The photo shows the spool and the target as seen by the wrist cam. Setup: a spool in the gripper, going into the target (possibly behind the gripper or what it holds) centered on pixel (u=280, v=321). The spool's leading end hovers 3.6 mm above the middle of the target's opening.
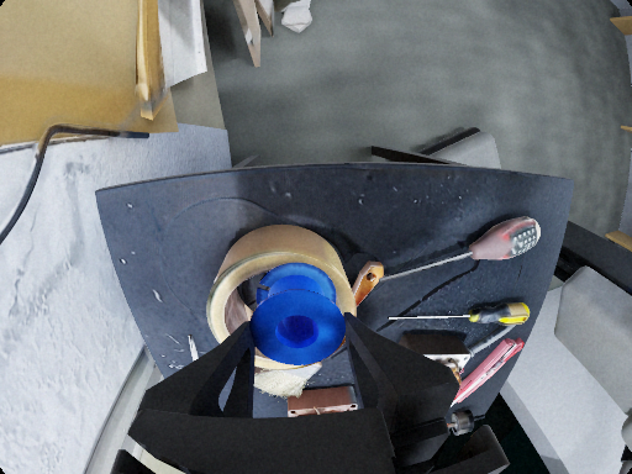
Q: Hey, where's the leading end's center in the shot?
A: (296, 298)
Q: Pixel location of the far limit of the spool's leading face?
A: (296, 329)
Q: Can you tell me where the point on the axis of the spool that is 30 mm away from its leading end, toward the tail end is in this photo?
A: (296, 328)
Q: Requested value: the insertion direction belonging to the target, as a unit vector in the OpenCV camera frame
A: [-0.09, -0.37, 0.92]
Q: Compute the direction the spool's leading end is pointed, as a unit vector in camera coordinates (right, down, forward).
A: [-0.08, -0.33, 0.94]
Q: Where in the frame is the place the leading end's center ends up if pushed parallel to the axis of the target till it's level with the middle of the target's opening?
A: (296, 294)
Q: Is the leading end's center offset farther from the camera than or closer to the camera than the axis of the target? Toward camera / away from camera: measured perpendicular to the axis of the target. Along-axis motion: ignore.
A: Closer
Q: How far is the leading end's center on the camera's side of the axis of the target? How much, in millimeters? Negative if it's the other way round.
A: 22.4
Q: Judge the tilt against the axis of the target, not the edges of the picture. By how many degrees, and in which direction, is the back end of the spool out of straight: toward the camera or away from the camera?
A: 3°, toward the camera
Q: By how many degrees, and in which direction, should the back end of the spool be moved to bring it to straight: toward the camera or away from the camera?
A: 3°, away from the camera
